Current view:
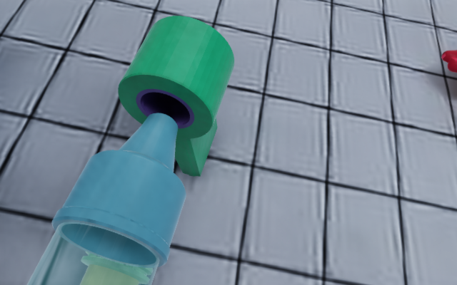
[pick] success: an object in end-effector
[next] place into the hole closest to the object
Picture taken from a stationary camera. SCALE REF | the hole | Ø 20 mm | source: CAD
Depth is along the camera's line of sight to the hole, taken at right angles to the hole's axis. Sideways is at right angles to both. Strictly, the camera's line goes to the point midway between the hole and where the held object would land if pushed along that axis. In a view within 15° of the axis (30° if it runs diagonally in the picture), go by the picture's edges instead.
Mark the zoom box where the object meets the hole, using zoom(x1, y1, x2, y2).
zoom(30, 50, 250, 270)
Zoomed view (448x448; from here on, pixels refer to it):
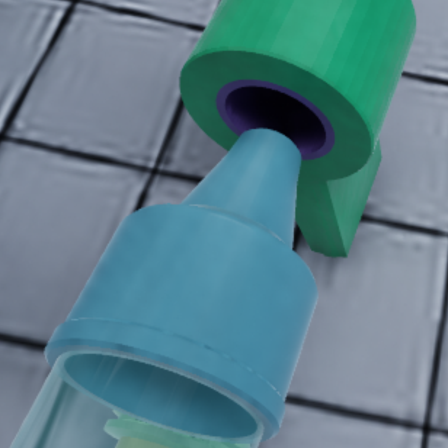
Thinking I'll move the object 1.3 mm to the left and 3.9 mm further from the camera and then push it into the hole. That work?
No. Swing the object's back end 3.4 deg further from the camera, pivoting on its leading end. Then make that move, and push it straight in.
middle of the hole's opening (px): (275, 122)
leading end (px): (272, 146)
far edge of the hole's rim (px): (264, 146)
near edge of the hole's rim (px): (287, 94)
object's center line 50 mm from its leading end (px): (155, 413)
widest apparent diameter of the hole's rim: 108 px
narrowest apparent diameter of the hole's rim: 57 px
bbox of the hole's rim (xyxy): [225, 86, 326, 154]
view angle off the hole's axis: 57.6 deg
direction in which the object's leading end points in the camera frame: [0.23, -0.79, 0.57]
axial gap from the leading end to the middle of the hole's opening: 7.4 mm
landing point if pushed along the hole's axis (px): (286, 114)
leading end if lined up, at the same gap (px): (261, 153)
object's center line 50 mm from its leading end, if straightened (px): (150, 416)
